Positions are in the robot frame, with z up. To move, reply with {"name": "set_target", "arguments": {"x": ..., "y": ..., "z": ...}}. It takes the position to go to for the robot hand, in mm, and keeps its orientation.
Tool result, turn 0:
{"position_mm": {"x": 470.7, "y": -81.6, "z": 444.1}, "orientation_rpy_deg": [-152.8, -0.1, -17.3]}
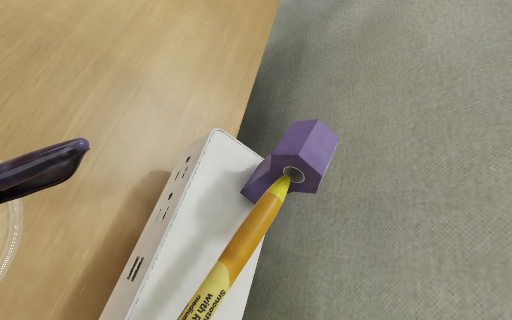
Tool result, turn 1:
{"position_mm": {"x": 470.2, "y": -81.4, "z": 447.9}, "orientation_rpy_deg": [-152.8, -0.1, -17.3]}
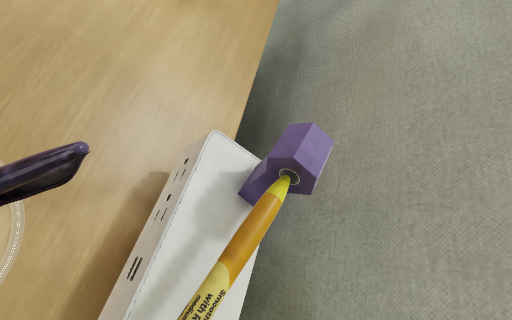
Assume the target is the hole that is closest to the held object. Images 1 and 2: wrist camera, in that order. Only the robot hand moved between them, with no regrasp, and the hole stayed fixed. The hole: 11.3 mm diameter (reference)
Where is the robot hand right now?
{"x": 470.2, "y": -81.4, "z": 447.9}
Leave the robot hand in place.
{"name": "set_target", "arguments": {"x": 470.2, "y": -81.4, "z": 447.9}}
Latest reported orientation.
[-152.8, -0.1, -17.3]
